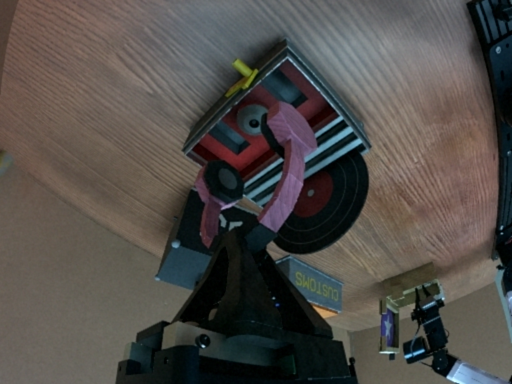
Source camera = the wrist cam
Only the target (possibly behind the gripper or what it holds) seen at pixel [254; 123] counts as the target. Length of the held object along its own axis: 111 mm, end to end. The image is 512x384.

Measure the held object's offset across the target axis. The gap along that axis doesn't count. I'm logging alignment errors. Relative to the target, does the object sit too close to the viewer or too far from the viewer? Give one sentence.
It sits too far from the viewer.
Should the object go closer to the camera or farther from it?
Closer
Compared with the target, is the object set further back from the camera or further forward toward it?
Further back
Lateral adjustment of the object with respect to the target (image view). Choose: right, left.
Left
